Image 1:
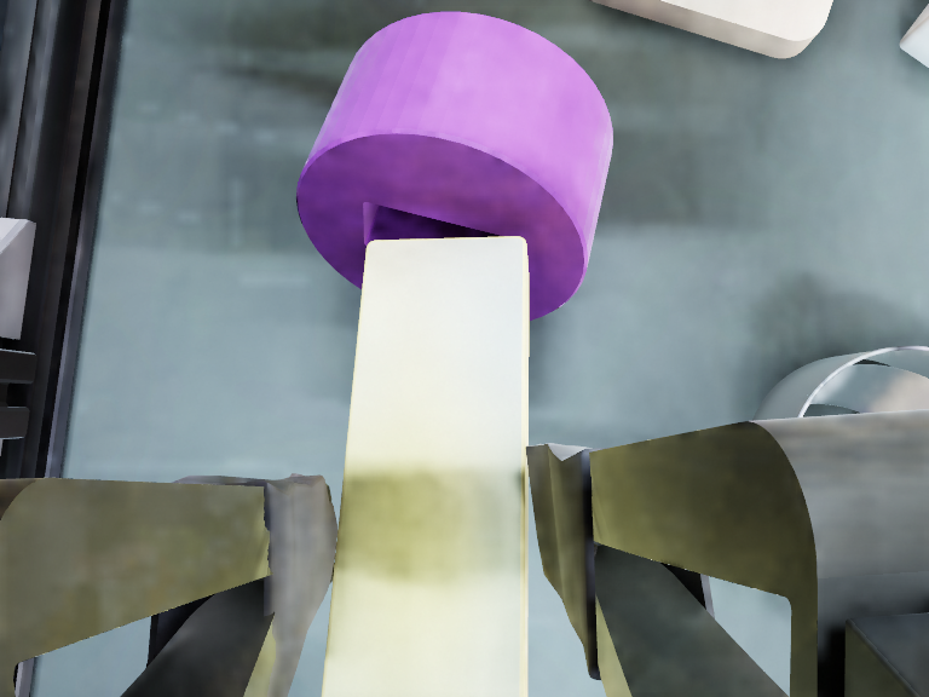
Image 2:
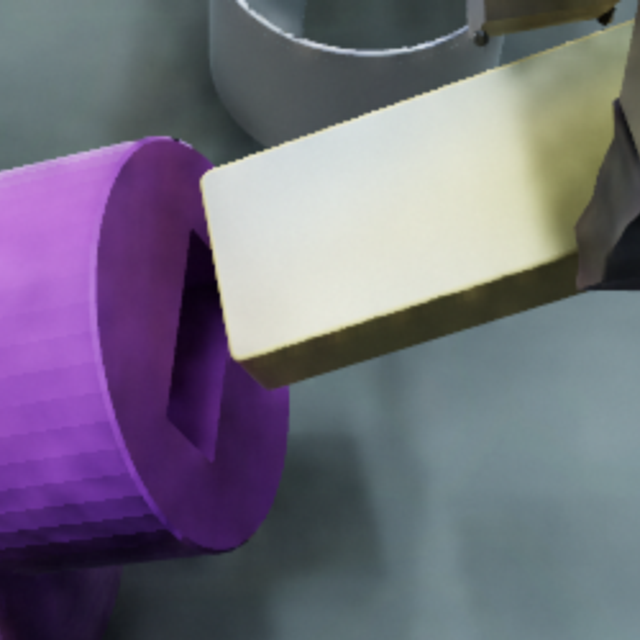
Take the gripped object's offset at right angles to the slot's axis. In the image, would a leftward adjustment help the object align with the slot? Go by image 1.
Yes
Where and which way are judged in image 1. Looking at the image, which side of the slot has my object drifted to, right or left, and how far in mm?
Right, 2.4 mm
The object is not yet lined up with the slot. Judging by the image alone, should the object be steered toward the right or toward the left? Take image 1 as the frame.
Toward the left
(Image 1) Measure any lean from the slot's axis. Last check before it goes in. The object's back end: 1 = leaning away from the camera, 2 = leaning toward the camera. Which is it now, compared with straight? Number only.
1
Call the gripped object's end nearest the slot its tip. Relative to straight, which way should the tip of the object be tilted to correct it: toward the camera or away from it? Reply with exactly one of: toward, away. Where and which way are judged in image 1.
away
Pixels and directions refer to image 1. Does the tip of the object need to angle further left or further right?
Further right
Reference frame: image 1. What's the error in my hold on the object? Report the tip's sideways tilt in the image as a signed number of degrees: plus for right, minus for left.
-12°
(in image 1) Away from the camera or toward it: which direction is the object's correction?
Away from the camera.
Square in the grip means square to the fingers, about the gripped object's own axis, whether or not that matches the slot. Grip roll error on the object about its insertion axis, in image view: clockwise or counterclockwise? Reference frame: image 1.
counterclockwise
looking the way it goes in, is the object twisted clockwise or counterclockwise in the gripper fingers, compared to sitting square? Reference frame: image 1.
counterclockwise
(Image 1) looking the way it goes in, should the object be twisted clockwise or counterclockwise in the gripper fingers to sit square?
clockwise
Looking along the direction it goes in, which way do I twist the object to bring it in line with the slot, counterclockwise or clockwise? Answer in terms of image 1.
Twist it 10° clockwise.
